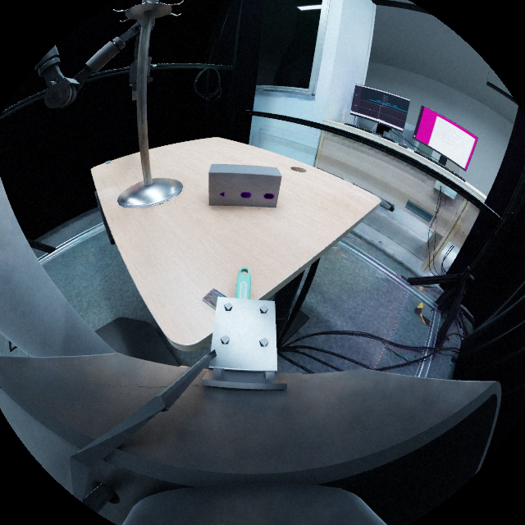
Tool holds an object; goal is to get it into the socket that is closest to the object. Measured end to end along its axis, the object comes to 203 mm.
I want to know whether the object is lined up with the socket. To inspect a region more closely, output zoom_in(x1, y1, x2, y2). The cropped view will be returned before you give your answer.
zoom_in(160, 160, 310, 310)
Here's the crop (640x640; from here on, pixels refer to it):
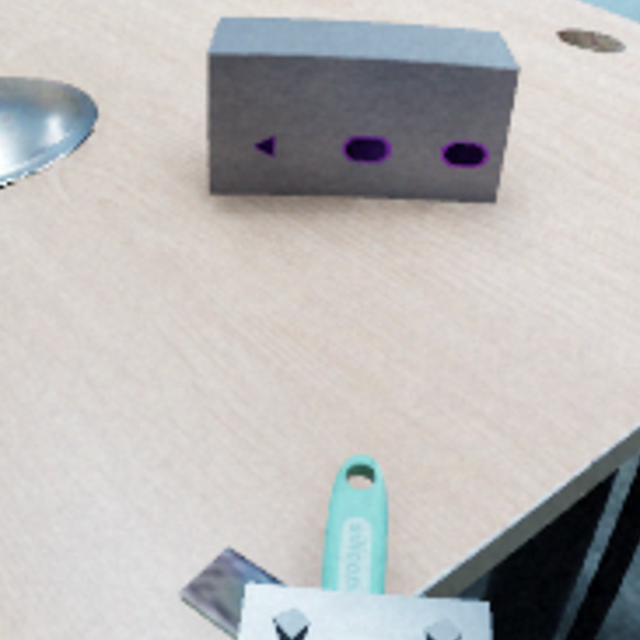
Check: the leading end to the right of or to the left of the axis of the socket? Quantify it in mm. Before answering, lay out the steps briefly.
Leading end at (362, 456), socket at (366, 149)
Gap along the axis ≈ 171.6 mm
Pushed straight in, it lands at (341, 153)
Its miss has a component of 25.3 px to the left
Scale that way ≈ 2.48 px/mm
Offset = 25.3 / 2.48 = 10.2 mm
Answer: Left, 10.2 mm
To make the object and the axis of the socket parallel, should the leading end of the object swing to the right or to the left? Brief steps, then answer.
Leading end at (362, 456)
30 mm back along its center line: (354, 561)
If it were straight, that would be at (369, 550)
The difference has a component of 16.1 px to the left
At about 4.34 px/mm, that's 16.1 / 4.34 = 3.7 mm
Its rear end leans asin(3.7 / 30) = 7° that way, so its leading end points to the right
Answer: Left
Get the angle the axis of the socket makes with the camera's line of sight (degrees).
26°
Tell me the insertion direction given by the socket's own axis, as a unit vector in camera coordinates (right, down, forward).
[-0.11, -0.70, 0.71]
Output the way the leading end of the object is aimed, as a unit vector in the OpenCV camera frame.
[0.01, -0.79, 0.61]
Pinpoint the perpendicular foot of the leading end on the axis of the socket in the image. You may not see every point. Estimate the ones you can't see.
(402, 450)
